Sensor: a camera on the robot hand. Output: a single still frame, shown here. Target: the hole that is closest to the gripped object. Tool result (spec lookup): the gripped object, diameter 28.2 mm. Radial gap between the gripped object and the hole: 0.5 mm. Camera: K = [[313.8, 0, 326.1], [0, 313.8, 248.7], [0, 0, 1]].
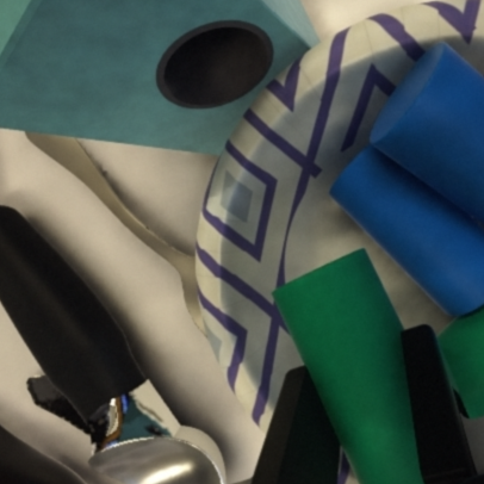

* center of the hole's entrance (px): (218, 71)
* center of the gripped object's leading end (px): (317, 269)
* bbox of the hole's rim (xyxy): [163, 27, 267, 105]
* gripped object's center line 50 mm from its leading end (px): (398, 440)
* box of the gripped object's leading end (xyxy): [270, 247, 363, 291]
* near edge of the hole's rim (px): (200, 33)
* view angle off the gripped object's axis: 89°
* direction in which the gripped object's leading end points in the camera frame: [-0.43, -0.90, 0.07]
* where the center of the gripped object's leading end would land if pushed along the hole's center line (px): (220, 70)

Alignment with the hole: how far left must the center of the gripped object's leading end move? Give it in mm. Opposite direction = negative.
0.5

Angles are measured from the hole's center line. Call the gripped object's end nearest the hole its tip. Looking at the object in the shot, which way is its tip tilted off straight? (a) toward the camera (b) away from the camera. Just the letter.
b

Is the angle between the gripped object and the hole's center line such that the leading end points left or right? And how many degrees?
right, 1°
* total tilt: 4°
